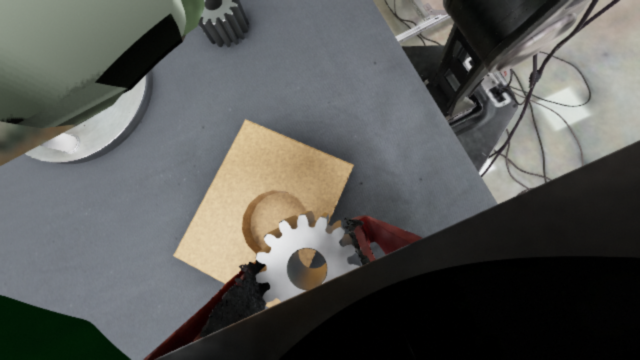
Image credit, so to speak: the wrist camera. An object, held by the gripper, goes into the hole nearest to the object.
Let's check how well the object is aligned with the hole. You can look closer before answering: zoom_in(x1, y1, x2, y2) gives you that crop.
zoom_in(150, 50, 440, 340)
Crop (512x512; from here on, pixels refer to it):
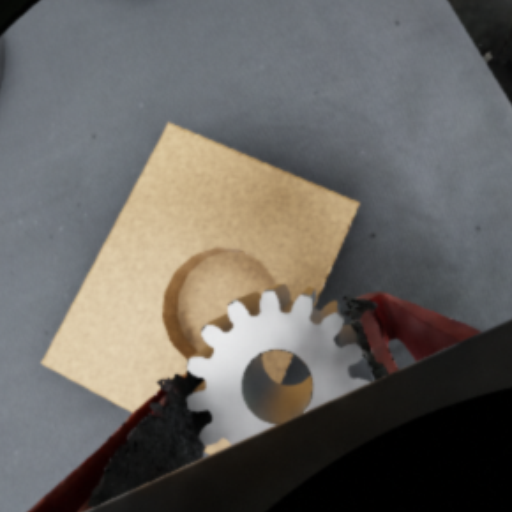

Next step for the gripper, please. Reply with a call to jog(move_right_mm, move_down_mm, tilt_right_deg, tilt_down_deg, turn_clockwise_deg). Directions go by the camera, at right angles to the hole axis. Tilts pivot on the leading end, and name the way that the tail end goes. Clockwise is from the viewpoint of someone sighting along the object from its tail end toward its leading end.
jog(-29.1, -12.9, 1, -4, 0)
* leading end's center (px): (288, 357)
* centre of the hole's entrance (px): (220, 306)
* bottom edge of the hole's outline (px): (218, 369)
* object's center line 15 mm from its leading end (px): (282, 372)
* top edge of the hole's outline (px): (222, 247)
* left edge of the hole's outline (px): (162, 306)
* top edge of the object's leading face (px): (288, 283)
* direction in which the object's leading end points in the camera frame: [0.07, 0.09, 0.99]
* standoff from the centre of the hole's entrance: 32.1 mm
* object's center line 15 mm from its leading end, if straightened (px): (283, 368)
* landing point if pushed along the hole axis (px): (296, 342)
